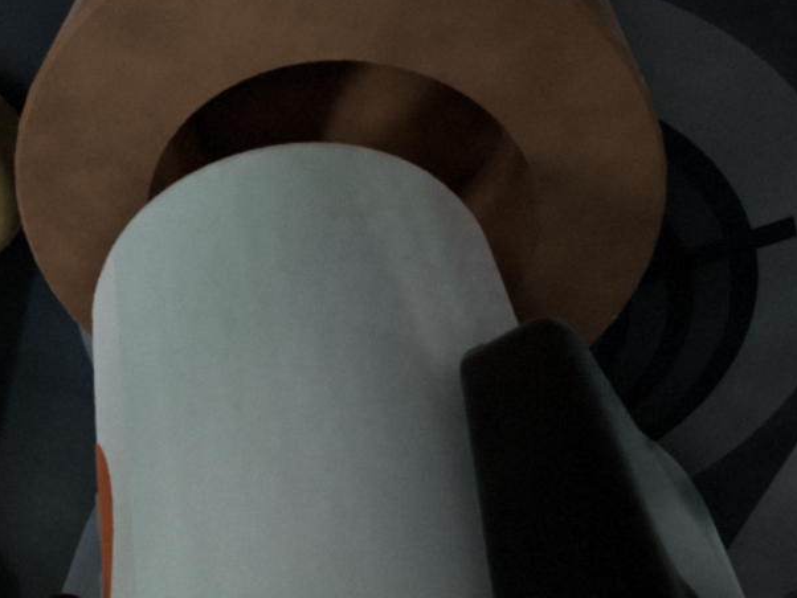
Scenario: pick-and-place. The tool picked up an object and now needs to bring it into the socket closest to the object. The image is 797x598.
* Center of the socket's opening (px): (345, 235)
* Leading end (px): (297, 297)
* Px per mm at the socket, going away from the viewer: 8.6
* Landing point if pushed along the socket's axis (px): (301, 257)

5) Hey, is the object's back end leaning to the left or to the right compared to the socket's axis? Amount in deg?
Right, 11°

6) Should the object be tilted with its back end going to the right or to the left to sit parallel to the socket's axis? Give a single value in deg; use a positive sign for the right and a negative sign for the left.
-11

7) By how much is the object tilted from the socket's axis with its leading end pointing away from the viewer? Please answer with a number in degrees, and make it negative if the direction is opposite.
1

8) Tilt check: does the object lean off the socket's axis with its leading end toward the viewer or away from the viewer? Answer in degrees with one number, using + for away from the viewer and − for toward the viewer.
1
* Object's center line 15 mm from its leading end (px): (324, 426)

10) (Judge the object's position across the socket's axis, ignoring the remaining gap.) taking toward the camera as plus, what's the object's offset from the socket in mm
-2.9 mm
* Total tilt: 11°
